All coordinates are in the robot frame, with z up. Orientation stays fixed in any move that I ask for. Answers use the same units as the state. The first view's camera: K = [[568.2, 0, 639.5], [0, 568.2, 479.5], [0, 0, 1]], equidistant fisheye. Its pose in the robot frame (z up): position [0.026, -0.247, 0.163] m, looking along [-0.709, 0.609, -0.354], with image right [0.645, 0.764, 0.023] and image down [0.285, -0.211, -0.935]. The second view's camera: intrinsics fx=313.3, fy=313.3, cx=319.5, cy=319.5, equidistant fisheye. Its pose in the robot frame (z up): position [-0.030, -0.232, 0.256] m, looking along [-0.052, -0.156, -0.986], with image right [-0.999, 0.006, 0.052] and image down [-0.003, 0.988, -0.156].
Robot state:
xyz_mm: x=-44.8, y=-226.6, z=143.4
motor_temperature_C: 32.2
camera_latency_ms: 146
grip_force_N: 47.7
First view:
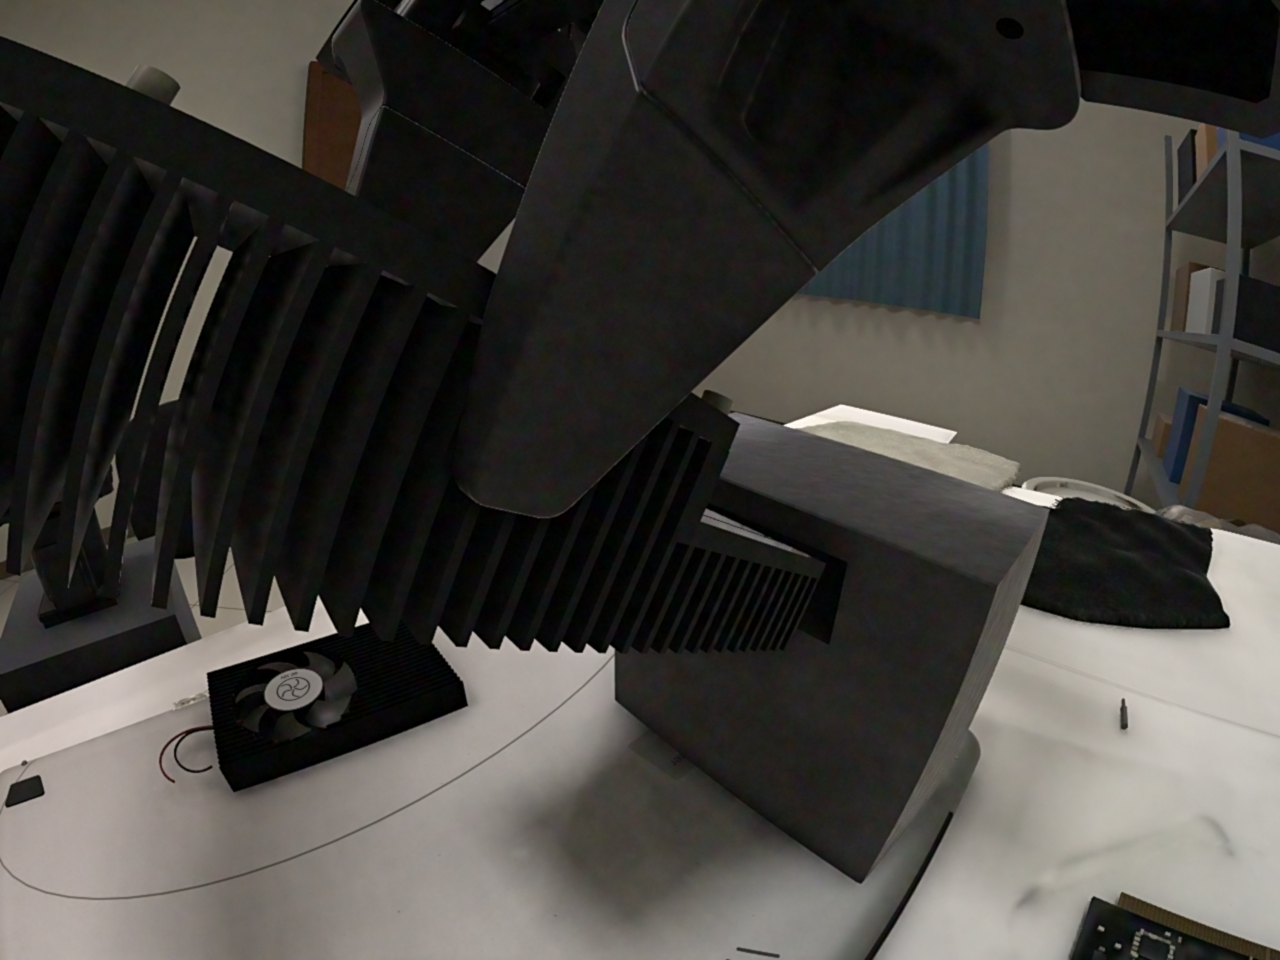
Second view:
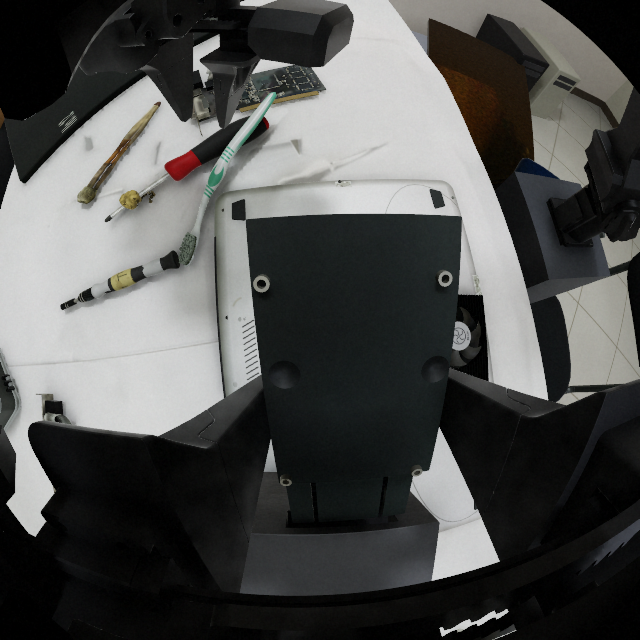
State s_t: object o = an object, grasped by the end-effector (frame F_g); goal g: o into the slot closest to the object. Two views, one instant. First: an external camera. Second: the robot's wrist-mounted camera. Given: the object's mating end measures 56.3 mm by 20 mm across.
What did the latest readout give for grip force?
47.7 N

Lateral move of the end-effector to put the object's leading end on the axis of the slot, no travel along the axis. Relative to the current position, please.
x=3.1, y=0.0, z=-2.0
